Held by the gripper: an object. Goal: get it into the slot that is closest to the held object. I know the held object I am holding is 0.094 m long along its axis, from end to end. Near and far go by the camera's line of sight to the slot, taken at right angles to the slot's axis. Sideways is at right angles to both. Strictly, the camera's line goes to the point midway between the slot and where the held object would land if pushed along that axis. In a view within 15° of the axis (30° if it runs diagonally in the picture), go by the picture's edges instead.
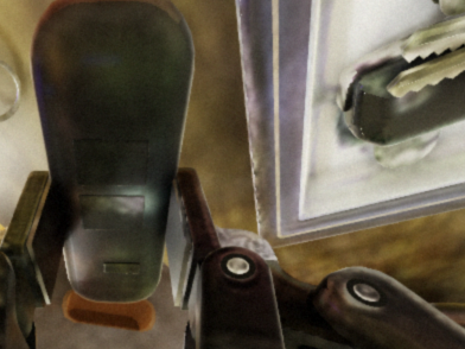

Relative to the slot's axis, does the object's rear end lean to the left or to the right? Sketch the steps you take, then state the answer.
Leading end at (114, 296)
50 mm back along its center line: (112, 191)
If it were straight, that would be at (152, 213)
The difference has a component of 46.1 px to the left
At about 3.4 px/mm, that's 46.1 / 3.4 = 13.6 mm
Its rear end leans asin(13.6 / 50) = 16° that way, so its leading end points to the right
Final answer: left

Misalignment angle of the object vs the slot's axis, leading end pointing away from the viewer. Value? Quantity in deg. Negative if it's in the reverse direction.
-5
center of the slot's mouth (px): (110, 309)
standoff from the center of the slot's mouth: 8.3 mm
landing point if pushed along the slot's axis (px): (110, 304)
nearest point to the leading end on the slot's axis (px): (114, 301)
